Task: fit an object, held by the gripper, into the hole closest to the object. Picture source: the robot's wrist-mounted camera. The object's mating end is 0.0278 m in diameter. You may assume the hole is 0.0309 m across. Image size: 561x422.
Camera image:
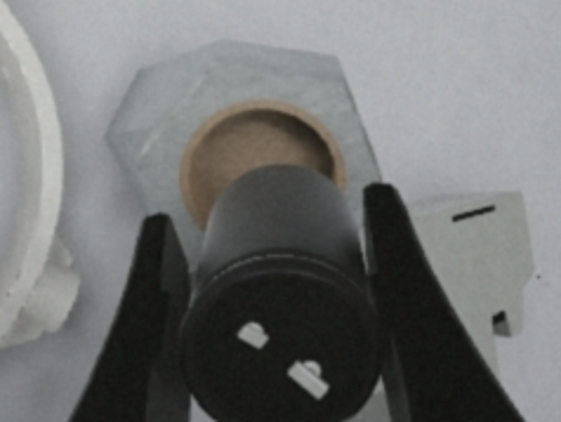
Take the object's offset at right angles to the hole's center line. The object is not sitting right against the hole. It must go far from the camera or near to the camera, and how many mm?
Near to the camera, by 3 mm.

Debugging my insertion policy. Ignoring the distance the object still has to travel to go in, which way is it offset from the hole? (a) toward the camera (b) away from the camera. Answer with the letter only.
b

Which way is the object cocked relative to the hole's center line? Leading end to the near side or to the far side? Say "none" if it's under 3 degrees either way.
none
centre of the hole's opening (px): (262, 180)
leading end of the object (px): (282, 230)
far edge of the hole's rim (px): (259, 247)
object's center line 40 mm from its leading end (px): (281, 342)
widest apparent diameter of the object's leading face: 146 px
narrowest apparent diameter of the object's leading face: 135 px
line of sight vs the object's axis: 23.2 degrees
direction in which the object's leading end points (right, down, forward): [0.02, -0.29, 0.96]
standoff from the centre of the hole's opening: 19 mm
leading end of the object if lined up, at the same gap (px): (259, 215)
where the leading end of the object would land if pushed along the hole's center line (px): (282, 194)
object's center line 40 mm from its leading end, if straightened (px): (280, 346)
